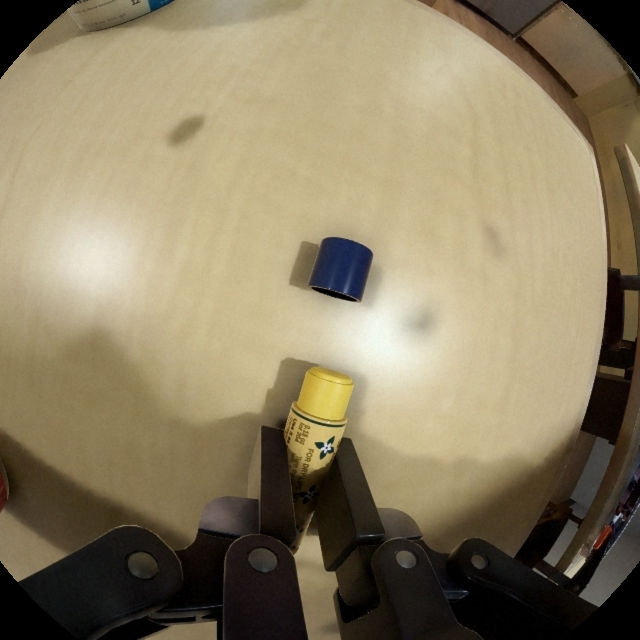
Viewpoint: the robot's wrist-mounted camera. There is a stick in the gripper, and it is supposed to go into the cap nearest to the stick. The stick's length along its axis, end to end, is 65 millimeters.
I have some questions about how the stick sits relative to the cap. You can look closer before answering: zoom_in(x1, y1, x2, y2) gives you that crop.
zoom_in(230, 230, 530, 530)
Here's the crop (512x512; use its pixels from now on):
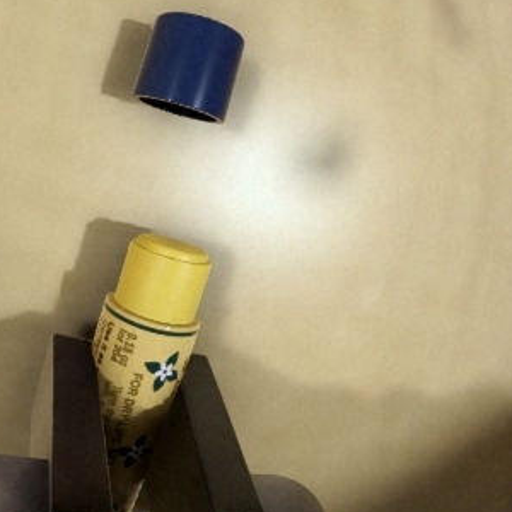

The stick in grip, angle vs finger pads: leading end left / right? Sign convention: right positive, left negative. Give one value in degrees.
1

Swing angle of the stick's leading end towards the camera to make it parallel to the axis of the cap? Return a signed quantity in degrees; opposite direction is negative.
1

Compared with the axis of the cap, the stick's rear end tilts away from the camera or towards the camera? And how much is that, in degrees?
towards, 1°

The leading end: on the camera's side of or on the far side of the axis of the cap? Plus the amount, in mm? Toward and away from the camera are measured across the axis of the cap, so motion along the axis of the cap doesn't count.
Can't tell exactly from this view: somewhere between 3 mm to the camera's side and 6 mm to the far side. I'd look again from closer, or from another side.

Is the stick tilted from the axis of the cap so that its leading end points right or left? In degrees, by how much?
0°

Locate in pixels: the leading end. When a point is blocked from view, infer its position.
(174, 243)

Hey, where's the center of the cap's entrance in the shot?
(177, 109)

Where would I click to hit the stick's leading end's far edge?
(174, 237)

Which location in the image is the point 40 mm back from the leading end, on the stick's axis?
(109, 446)

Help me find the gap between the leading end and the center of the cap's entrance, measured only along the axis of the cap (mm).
21 mm

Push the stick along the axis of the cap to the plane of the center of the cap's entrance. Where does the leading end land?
(210, 118)
